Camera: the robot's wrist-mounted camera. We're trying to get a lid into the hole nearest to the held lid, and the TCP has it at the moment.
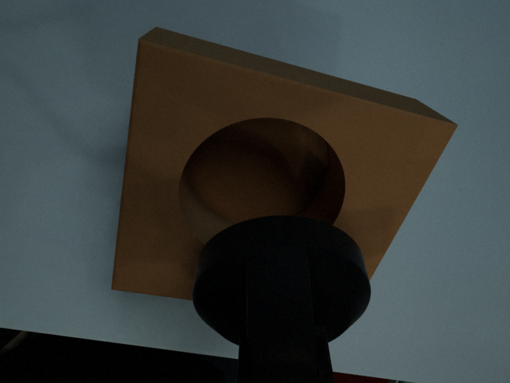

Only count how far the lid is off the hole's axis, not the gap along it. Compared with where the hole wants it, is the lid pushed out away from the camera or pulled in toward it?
Pushed out
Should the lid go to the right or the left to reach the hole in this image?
The left
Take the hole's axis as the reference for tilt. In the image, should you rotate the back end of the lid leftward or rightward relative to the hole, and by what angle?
Rightward, 6°
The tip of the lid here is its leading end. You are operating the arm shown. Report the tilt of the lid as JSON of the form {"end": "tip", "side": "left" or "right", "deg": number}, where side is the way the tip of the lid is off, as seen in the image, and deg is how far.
{"end": "tip", "side": "right", "deg": 6}
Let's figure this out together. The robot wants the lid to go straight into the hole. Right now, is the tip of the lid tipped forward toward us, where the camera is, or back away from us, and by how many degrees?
Forward toward us, 11 degrees.
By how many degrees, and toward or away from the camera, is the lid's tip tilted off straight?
11 degrees, toward the camera.
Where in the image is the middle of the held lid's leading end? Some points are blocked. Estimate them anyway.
(279, 272)
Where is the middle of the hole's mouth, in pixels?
(263, 198)
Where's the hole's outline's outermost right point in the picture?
(345, 182)
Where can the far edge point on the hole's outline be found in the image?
(274, 260)
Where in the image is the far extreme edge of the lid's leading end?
(288, 314)
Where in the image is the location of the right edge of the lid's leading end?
(363, 265)
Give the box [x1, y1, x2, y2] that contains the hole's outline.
[179, 117, 344, 261]
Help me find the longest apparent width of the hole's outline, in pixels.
168 px
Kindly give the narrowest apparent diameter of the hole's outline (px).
143 px
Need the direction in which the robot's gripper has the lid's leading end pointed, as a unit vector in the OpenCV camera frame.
[0.00, -0.67, 0.74]
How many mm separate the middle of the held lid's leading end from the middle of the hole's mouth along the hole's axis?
18.2 mm
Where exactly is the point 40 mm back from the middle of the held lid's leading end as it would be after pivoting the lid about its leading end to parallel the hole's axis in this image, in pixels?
(294, 350)
